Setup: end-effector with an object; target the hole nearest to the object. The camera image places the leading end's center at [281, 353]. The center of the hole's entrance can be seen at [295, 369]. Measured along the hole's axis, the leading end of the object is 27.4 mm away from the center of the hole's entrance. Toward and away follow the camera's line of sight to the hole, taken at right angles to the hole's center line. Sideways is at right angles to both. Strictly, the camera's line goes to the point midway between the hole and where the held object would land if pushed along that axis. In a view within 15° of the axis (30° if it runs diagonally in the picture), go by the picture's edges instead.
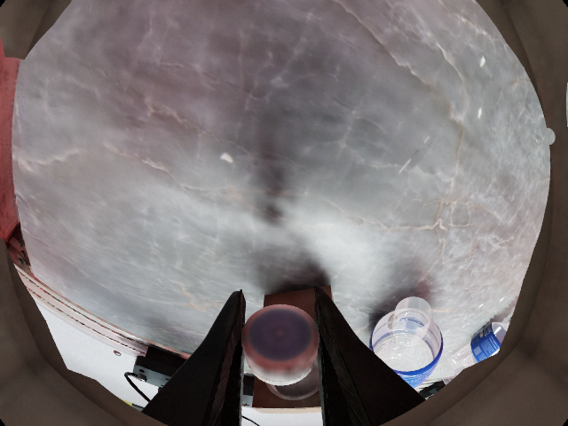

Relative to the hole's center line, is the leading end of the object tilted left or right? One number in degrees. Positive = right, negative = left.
-13

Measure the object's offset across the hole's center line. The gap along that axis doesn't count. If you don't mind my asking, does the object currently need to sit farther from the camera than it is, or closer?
farther

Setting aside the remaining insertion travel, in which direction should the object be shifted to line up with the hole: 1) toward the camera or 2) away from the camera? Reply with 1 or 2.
2
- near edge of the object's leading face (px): [300, 380]
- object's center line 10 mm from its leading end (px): [280, 344]
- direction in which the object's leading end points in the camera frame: [0.01, 0.84, 0.54]
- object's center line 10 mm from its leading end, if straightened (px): [273, 344]
